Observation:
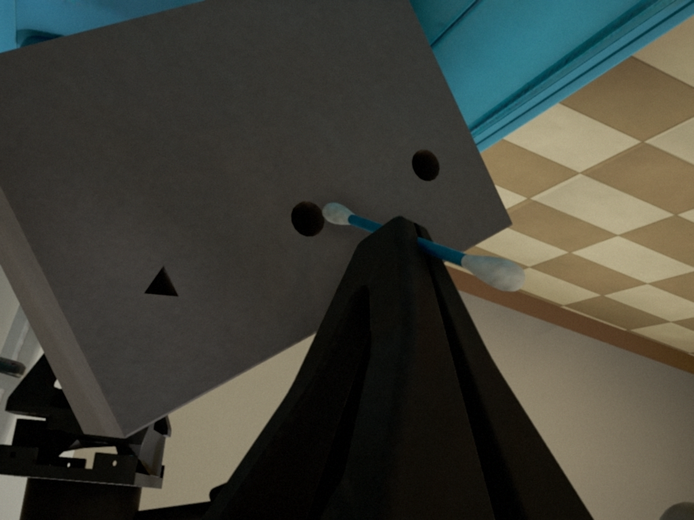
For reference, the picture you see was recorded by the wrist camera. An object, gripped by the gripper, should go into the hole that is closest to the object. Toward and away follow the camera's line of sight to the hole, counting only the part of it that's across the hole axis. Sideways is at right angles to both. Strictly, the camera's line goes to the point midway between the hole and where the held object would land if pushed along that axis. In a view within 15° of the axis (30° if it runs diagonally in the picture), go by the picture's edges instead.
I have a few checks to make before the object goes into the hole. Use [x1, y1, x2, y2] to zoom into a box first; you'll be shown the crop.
[250, 120, 410, 280]
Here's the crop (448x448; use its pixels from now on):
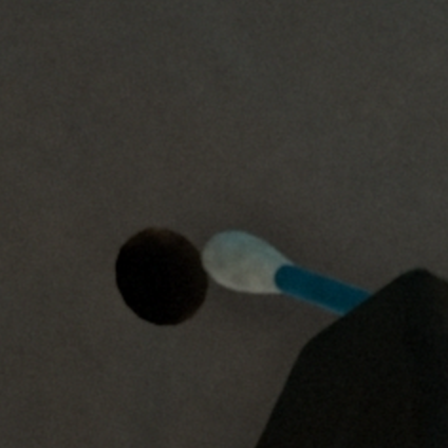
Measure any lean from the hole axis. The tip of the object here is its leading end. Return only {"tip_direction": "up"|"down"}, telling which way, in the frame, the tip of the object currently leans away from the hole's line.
{"tip_direction": "up"}
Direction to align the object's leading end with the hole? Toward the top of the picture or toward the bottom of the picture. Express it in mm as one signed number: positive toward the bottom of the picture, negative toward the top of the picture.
-0.5
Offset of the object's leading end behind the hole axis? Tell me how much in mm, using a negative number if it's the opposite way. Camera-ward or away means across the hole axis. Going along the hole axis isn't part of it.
0.2
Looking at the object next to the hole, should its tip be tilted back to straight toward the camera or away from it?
Its tip should be tilted back toward the camera.
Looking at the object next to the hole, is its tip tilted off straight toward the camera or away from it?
Its tip is tilted off away from the camera.
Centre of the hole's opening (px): (162, 276)
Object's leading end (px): (218, 253)
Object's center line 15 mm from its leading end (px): (290, 279)
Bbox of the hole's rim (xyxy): [114, 227, 208, 326]
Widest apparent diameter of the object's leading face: 47 px
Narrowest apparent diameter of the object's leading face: 42 px
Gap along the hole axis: 10.5 mm
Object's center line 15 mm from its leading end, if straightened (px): (301, 208)
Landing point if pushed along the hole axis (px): (166, 280)
